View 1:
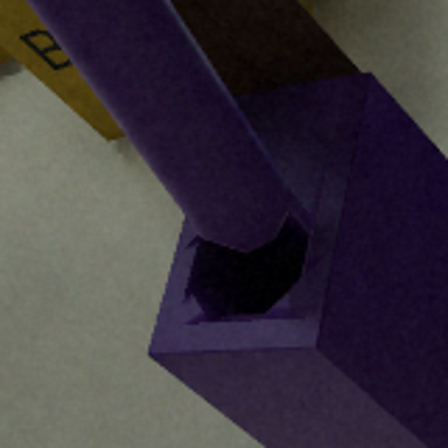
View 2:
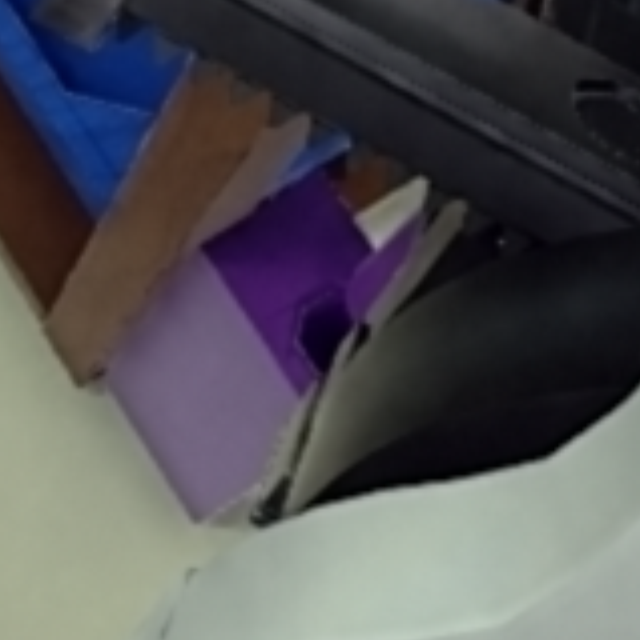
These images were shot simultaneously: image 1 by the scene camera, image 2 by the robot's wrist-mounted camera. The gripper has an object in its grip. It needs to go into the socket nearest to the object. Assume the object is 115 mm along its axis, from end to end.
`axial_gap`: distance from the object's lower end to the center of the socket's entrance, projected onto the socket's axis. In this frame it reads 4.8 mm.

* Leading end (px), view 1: (253,220)
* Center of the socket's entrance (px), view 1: (250,254)
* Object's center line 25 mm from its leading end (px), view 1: (139,56)
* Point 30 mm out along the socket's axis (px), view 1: (63,84)
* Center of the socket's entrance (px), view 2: (345,333)
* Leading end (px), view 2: (373,308)
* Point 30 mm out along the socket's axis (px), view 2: (410,280)
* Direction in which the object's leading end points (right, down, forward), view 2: [-0.23, 0.46, 0.86]
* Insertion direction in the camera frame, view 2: [-0.13, 0.35, 0.93]
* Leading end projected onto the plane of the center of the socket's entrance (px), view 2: (363,316)
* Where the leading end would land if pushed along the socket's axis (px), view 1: (279,245)

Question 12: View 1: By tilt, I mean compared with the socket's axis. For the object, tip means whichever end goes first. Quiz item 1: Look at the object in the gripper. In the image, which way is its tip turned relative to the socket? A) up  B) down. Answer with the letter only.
B

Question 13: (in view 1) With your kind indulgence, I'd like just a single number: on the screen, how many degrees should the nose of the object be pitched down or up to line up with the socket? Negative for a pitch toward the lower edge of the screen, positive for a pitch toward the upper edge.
+8.1°

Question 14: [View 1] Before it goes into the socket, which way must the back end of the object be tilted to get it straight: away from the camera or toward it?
The back end must be tilted 5.7° away from the camera.

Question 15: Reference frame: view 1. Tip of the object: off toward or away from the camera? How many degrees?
Away, 5.7°

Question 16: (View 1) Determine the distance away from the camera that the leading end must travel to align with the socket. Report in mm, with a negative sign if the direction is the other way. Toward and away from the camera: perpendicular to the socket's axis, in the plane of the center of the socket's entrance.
2.3

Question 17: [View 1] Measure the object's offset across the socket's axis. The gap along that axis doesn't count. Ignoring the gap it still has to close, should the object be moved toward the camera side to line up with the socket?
No

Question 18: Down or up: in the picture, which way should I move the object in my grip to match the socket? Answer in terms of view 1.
down

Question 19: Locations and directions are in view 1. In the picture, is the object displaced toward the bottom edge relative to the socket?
No

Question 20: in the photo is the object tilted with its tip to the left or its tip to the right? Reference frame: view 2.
left

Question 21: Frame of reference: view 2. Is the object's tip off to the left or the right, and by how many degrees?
The left, 6.2°

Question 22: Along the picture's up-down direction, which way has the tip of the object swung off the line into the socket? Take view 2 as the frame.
Downward

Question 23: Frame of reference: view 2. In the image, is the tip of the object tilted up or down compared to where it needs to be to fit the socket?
down
